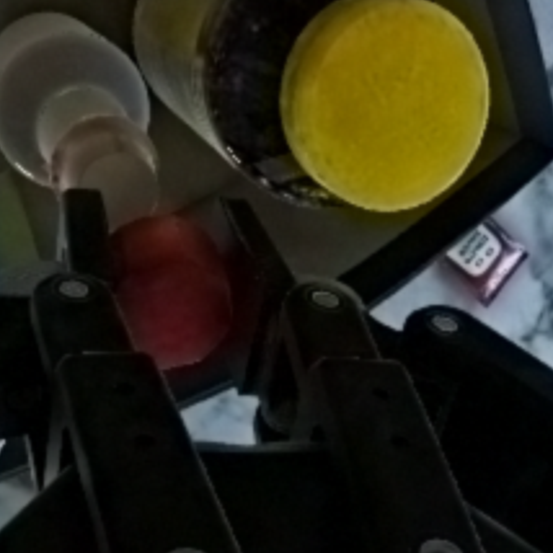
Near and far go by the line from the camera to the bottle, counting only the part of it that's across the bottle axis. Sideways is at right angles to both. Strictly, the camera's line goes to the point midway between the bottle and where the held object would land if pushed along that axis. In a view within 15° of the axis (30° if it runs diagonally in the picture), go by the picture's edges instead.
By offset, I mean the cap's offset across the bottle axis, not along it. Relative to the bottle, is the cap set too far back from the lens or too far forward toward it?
Too far back from the lens, 6.7 mm.

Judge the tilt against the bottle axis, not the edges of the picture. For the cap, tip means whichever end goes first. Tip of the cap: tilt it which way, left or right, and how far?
9° to the left

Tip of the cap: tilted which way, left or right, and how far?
9° to the right

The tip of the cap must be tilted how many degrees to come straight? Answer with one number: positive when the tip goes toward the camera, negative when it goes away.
-10°
